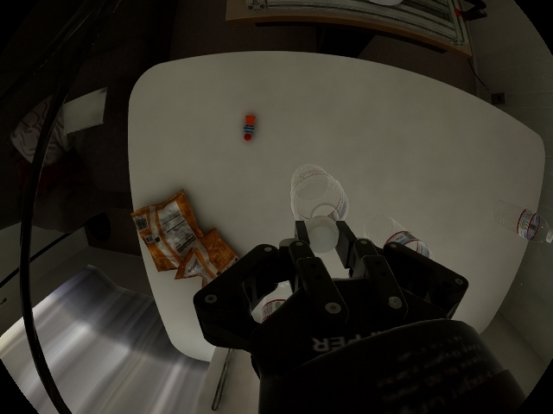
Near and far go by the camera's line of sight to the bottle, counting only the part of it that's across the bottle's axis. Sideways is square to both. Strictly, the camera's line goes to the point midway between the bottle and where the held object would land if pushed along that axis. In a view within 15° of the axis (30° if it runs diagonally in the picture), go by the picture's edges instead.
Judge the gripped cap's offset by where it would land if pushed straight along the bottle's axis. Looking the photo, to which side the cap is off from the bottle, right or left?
Left
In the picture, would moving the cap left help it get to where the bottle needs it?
No
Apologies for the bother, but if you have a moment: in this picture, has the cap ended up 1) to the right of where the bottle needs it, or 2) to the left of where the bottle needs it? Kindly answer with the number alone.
2
